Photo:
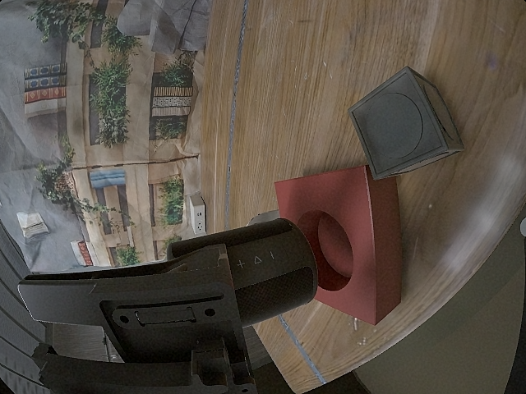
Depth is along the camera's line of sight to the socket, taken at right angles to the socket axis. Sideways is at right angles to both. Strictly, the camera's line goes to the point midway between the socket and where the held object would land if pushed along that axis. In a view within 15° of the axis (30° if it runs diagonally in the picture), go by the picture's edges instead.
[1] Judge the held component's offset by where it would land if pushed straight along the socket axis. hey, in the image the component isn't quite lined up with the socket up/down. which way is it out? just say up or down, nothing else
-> up

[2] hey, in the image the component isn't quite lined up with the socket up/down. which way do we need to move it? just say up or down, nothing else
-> down

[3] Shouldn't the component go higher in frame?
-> No

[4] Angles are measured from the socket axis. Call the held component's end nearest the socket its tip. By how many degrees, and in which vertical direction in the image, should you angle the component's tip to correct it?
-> 2° up

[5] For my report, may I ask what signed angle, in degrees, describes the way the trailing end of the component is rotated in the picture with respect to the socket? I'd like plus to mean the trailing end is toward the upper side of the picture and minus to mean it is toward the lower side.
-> +2°

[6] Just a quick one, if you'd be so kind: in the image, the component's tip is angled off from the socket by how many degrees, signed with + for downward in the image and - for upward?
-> +2°

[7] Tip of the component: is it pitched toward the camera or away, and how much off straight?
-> Toward, 4°
